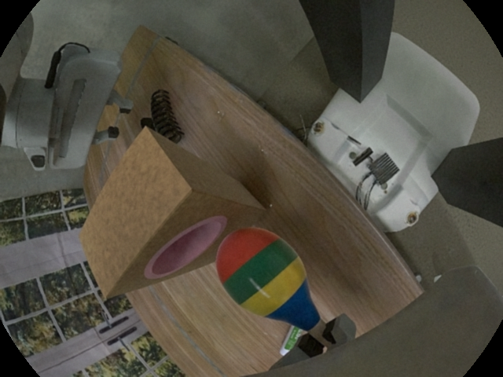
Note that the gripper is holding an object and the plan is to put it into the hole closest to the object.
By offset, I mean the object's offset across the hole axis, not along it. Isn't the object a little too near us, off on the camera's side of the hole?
No

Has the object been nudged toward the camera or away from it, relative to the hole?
Away from it

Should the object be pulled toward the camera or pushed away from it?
pulled

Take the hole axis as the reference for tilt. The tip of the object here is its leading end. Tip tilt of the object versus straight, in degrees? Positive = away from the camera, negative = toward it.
+4°

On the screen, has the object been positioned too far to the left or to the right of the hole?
It has been positioned too far to the right.

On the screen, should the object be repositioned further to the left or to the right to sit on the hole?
It should be repositioned further to the left.
